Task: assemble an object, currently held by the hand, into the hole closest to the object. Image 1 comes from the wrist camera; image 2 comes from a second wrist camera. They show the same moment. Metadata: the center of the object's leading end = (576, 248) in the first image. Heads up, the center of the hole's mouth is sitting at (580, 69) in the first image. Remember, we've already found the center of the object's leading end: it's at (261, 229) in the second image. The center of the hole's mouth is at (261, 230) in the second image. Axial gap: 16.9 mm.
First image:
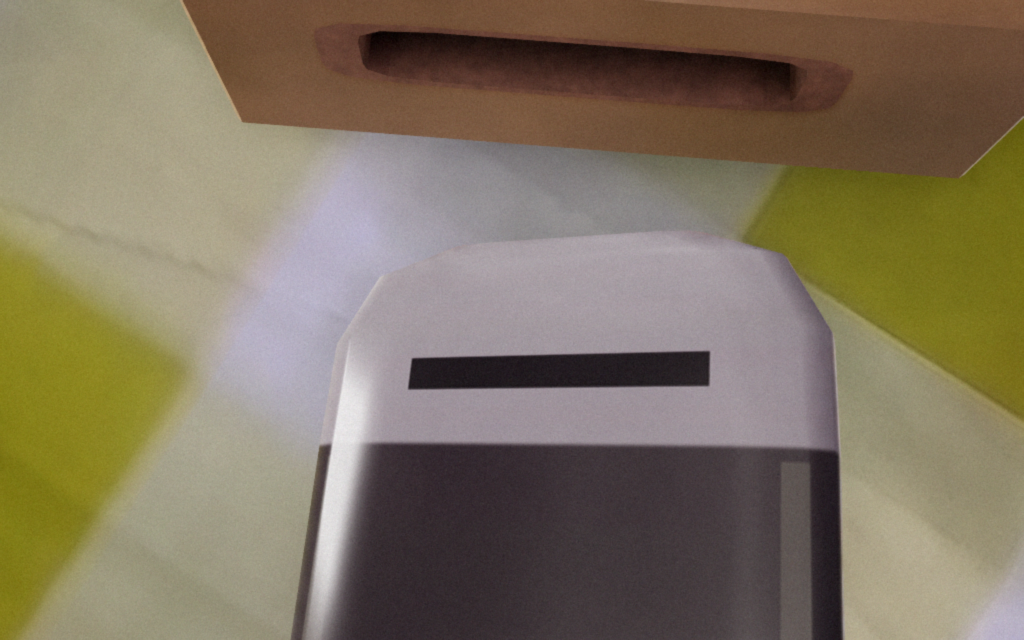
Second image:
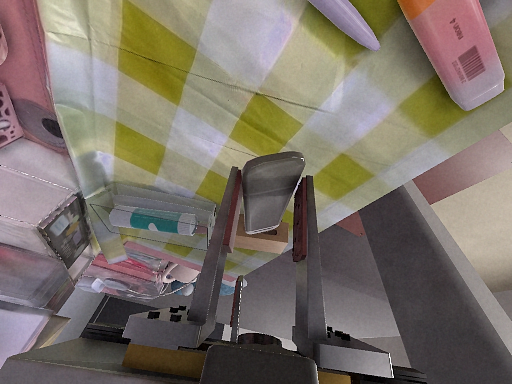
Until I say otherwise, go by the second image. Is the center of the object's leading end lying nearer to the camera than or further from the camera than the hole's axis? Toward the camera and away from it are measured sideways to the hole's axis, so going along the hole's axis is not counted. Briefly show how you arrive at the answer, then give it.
The second image: leading end at (261, 229), hole at (261, 230)
The first image: leading end at (576, 248), hole at (580, 69)
Let g be the gap along the axis, d the offset away from the second image's camera, and s the offset to the right in the second image
s ≈ -0.1 mm
In the second image it looks 0.6 mm out along the axis: 0.32 g + 0.95 d = 0.6
In the first image it looks 11.8 mm out along the axis: 0.85 g + 0.52 d - 0.05 s = 11.8
Solving: g = 17.0 mm, d = -5.1 mm
=> nearer
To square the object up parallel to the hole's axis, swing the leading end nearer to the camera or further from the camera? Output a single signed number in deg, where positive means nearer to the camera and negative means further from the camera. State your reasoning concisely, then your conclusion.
Leading end at (261, 229)
50 mm back along its center line: (265, 210)
If it were straight, that would be at (264, 209)
The difference has a component of 1.4 px nearer to the camera
At about 1.16 px/mm, that's 1.4 / 1.16 = 1.2 mm
Its back end leans asin(1.2 / 50) = 1° that way, so its leading end points further from the camera
=> 1
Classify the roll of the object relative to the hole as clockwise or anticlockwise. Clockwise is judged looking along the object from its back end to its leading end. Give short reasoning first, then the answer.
Across its leading end, its midline runs from (249, 232) to (273, 227)
Matched to the hole, that would run from (249, 228) to (274, 231)
So it's rolled about 21° anticlockwise
=> anticlockwise
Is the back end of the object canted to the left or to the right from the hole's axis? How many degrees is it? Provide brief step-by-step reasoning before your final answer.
Leading end at (261, 229)
50 mm back along its center line: (265, 210)
If it were straight, that would be at (264, 209)
The difference has a component of 0.7 px to the right
At about 1.28 px/mm, that's 0.7 / 1.28 = 0.5 mm
Its back end leans asin(0.5 / 50) = 1° that way, so its leading end points to the left
=> right, 1°
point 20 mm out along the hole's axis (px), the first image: (565, 313)
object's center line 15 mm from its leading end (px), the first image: (561, 467)
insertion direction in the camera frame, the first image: [0.08, -0.95, 0.30]
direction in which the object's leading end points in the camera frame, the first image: [0.09, -0.94, 0.32]
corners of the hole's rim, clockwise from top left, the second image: (246, 225), (277, 229), (276, 235), (245, 231)
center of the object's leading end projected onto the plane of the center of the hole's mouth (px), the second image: (260, 234)
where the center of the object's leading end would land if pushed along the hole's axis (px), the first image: (589, 33)
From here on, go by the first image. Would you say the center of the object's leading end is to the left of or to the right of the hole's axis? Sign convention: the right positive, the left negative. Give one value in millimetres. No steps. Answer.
0.5
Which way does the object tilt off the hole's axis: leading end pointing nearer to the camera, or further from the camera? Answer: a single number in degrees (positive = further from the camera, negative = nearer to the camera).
1
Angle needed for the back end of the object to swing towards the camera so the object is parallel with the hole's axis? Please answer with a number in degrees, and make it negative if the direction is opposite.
-1
